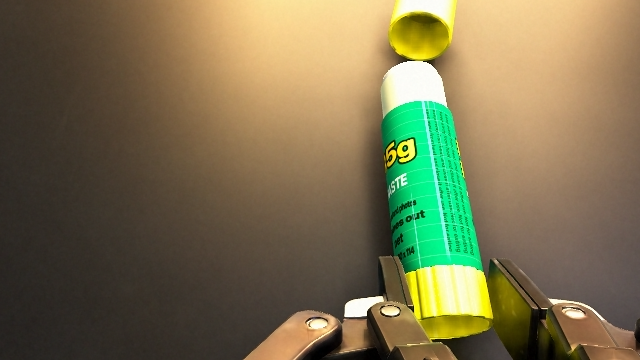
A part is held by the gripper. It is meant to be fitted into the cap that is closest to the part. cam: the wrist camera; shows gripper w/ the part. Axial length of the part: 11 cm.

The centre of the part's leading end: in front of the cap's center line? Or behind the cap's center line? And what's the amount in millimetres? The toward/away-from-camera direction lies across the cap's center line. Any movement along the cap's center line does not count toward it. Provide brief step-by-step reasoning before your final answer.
Leading end at x=409, y=80, cap at x=419, y=37
Gap along the axis ≈ 29.4 mm
Pushed straight in, it lands at x=418, y=36
Its miss has a component of 1.4 px toward the viewer
Scale that way ≈ 1.66 px/mm
Offset = 1.4 / 1.66 = 0.8 mm
Answer: In front, 0.8 mm
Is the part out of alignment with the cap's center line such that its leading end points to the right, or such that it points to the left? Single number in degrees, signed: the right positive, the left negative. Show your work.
Leading end at x=409, y=80
50 mm back along its center line: x=424, y=174
If it were straight, that would be at x=391, y=171
The difference has a component of 32.2 px to the right
At about 2.57 px/mm, that's 32.2 / 2.57 = 12.5 mm
Its back end leans asin(12.5 / 50) = 14° that way, so its leading end points to the left
Answer: -14
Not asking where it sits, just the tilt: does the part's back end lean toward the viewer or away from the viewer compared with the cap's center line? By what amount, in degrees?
Away, 1 degree
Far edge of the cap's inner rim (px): x=414, y=59
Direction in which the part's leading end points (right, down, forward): [-0.01, -0.85, 0.53]
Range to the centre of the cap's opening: 25.0 cm
